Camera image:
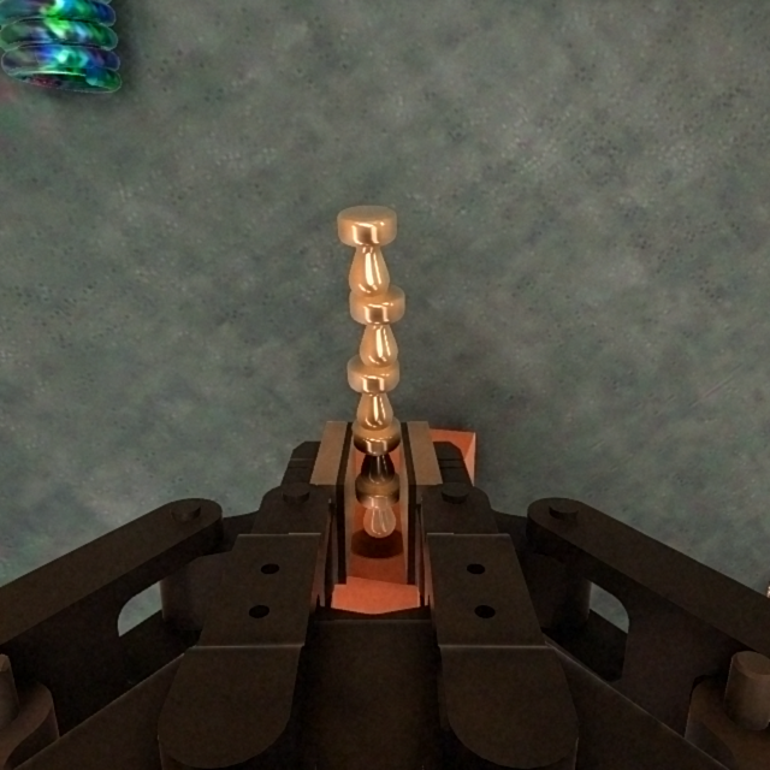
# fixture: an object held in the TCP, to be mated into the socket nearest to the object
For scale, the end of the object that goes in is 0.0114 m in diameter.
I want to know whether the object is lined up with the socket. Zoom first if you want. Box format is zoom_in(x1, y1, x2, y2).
zoom_in(230, 350, 510, 630)
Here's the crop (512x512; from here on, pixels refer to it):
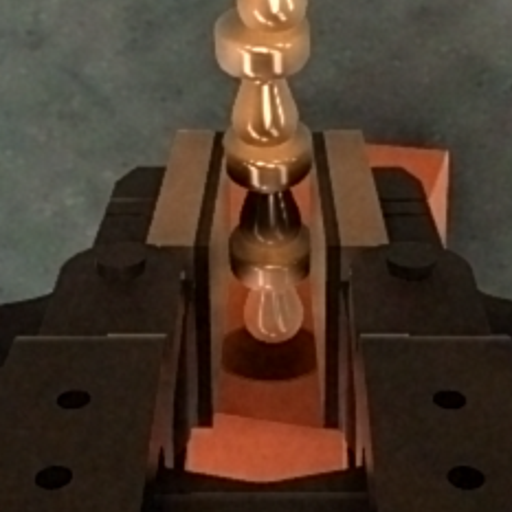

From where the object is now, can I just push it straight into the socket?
Not yet. Tilt the object's rear end 14.2° away from the viewer, pivoting on its leading end. Move the object 4 mm away from the viewer. Then guide it straight in.
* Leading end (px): (273, 328)
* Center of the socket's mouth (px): (271, 351)
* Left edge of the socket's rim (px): (217, 351)
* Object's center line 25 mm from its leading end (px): (268, 186)
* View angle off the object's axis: 46.1°
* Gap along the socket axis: 6 mm
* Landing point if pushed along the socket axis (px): (274, 364)
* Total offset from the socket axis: 4 mm
